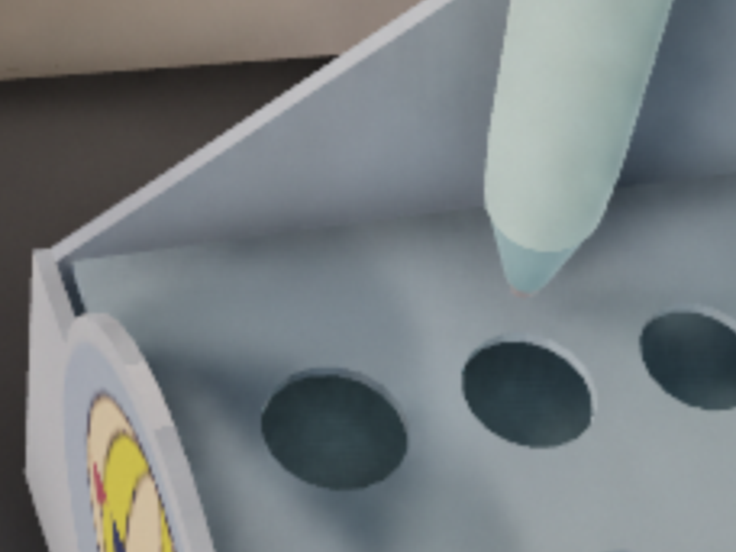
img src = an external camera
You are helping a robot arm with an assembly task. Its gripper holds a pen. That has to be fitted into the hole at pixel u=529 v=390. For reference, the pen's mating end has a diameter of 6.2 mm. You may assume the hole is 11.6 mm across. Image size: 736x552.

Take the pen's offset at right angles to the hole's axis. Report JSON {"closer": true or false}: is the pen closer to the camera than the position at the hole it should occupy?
{"closer": false}

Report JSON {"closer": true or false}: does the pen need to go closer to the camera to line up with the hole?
{"closer": true}

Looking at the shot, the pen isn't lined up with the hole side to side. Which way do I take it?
Right

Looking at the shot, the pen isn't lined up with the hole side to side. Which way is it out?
Left

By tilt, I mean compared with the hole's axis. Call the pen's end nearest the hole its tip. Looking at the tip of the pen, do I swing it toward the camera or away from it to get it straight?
Toward

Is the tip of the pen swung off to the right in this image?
Yes.

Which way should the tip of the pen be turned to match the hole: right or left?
Left
